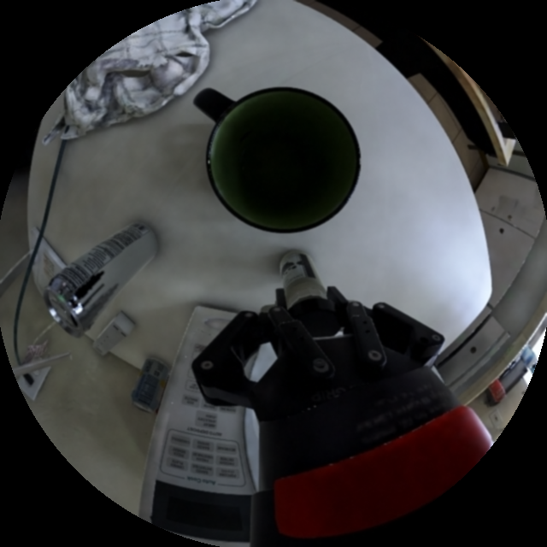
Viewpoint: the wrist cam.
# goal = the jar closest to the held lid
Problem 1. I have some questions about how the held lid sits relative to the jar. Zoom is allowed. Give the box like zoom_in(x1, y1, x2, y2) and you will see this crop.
zoom_in(230, 250, 340, 360)
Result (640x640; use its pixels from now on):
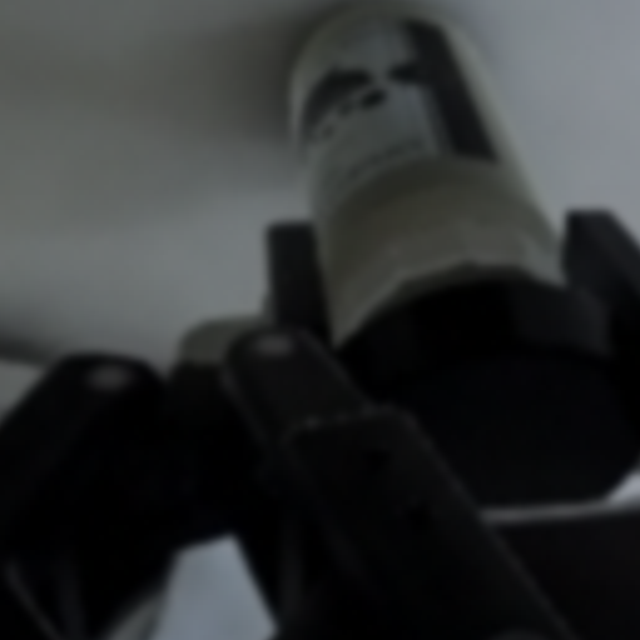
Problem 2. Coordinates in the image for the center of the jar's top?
(461, 353)
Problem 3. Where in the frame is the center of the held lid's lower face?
(474, 394)
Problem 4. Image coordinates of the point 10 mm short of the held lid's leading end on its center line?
(486, 453)
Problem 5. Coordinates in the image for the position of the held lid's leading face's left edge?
(315, 432)
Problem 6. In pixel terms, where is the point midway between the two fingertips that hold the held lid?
(436, 268)
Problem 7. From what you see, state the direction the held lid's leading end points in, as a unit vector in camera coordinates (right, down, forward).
[-0.03, -0.61, 0.79]
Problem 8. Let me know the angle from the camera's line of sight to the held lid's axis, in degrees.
52°
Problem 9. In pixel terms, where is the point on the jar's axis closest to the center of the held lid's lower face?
(486, 449)
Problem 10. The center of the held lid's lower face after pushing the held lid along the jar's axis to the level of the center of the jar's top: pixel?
(447, 299)
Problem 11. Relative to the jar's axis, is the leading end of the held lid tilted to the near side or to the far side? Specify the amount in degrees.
Near side, 7°
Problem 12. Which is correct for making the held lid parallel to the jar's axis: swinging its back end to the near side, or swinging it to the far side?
Near side
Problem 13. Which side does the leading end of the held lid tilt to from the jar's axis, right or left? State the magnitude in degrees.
Right, 2°
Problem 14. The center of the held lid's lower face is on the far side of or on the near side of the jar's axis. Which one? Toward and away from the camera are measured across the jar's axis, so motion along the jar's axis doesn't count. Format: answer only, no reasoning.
Near side
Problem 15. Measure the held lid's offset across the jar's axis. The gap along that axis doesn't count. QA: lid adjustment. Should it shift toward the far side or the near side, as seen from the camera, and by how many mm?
Far side, 11.4 mm
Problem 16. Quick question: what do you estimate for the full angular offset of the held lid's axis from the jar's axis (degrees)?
7°
